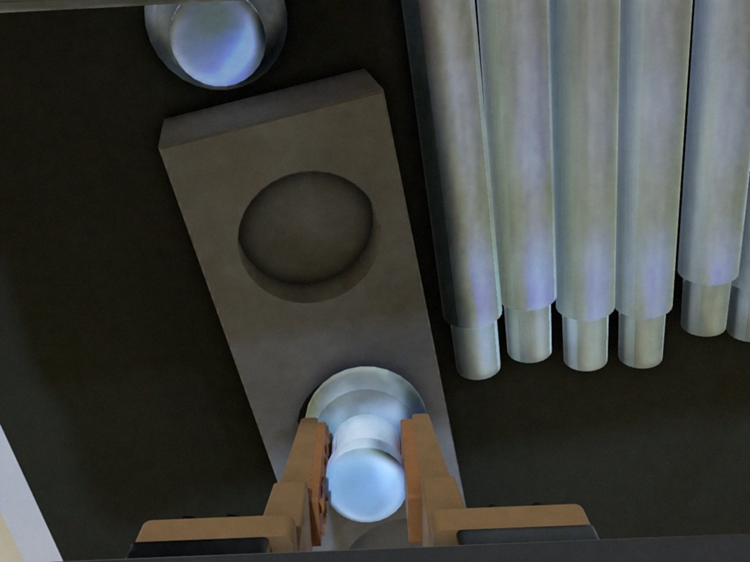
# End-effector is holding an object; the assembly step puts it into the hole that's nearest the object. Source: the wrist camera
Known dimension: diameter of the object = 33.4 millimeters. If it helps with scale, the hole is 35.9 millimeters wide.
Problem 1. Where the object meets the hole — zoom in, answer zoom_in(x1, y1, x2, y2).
zoom_in(190, 212, 540, 562)
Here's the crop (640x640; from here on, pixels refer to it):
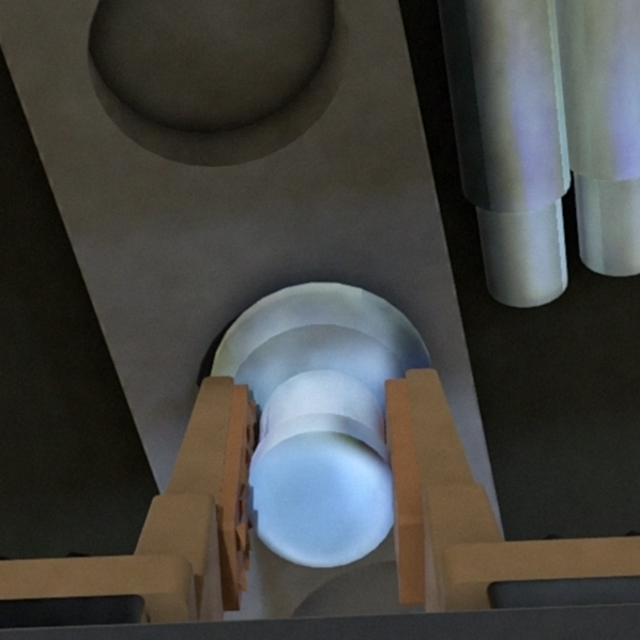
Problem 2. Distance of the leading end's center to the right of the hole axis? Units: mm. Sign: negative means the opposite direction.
1.5
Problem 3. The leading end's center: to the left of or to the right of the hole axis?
Right
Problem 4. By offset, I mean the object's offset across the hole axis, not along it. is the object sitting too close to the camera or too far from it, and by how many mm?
too close to the camera, 4.6 mm
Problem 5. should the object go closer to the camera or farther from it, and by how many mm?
farther from the camera, 4.6 mm
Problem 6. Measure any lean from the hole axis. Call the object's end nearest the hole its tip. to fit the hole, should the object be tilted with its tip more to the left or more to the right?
left
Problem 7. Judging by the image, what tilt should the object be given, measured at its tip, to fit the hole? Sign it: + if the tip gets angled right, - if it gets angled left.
-7°
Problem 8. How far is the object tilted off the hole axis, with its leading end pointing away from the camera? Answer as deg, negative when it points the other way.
14
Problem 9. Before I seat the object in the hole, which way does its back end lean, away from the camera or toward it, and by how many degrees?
Toward the camera, by 14 degrees.
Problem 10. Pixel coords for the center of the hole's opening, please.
(310, 382)
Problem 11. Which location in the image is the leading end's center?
(322, 387)
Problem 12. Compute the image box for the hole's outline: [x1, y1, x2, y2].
[196, 285, 422, 473]
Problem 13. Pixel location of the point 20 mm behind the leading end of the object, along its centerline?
(322, 451)
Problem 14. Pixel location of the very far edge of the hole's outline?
(335, 467)
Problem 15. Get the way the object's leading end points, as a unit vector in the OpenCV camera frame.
[-0.01, -0.25, 0.97]
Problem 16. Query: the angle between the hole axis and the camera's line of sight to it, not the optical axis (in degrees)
38
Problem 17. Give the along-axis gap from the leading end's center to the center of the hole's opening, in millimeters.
7.7
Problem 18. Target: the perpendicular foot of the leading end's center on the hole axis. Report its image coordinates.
(319, 413)
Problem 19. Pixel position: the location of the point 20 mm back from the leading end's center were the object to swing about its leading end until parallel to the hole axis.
(348, 475)
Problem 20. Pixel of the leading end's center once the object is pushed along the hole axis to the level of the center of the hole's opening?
(313, 357)
